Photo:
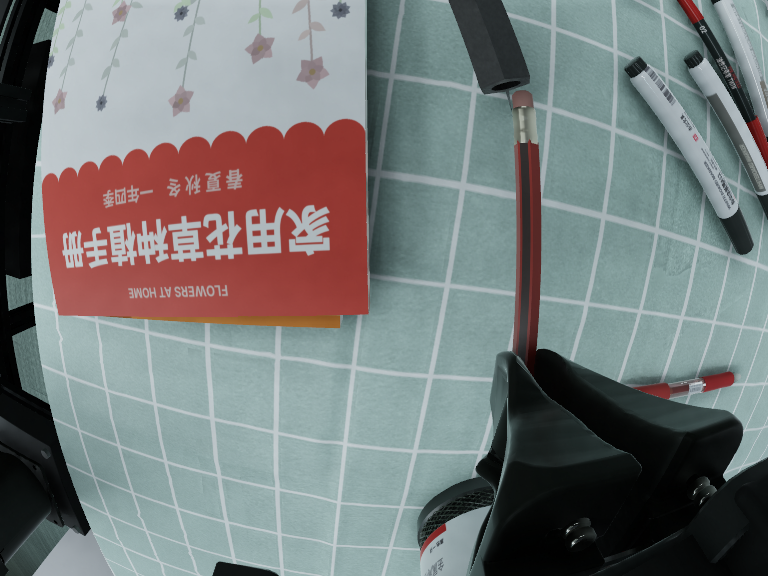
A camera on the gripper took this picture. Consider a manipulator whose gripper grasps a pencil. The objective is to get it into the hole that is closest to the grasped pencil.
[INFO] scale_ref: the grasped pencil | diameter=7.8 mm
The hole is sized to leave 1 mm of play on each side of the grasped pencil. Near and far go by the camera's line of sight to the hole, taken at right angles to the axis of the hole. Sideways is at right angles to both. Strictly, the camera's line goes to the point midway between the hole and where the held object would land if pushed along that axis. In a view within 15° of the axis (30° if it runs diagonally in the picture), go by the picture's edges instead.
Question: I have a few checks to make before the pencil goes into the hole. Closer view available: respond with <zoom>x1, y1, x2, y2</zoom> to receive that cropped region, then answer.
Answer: <zoom>430, 50, 580, 200</zoom>
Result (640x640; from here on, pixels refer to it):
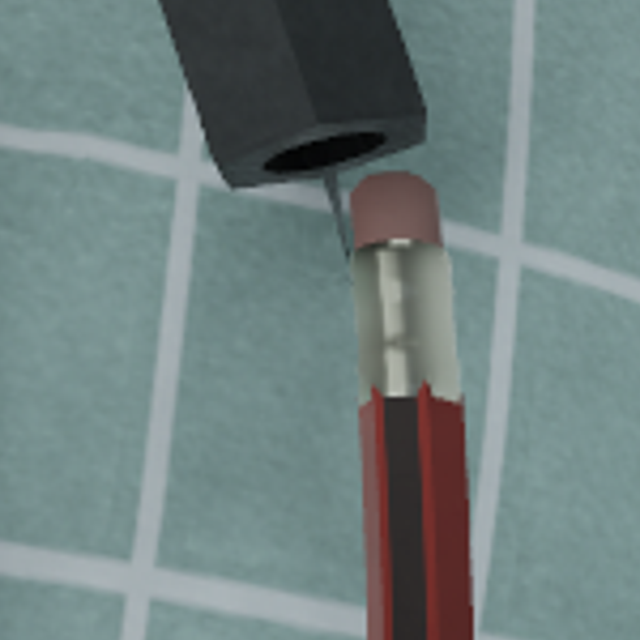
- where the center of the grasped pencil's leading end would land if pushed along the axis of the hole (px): (378, 140)
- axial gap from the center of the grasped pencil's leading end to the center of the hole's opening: 4 mm
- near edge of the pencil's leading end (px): (389, 167)
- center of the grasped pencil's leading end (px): (392, 184)
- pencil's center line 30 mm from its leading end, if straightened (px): (496, 565)
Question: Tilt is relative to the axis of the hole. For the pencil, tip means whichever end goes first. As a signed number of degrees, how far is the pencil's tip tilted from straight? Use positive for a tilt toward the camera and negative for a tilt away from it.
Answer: -12°
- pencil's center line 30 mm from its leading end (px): (418, 568)
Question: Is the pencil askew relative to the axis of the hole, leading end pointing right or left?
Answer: right
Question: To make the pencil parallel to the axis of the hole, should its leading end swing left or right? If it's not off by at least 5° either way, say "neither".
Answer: left
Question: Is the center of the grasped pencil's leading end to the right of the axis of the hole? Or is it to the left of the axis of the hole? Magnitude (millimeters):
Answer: right, 4 mm
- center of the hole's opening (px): (324, 153)
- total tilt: 16°
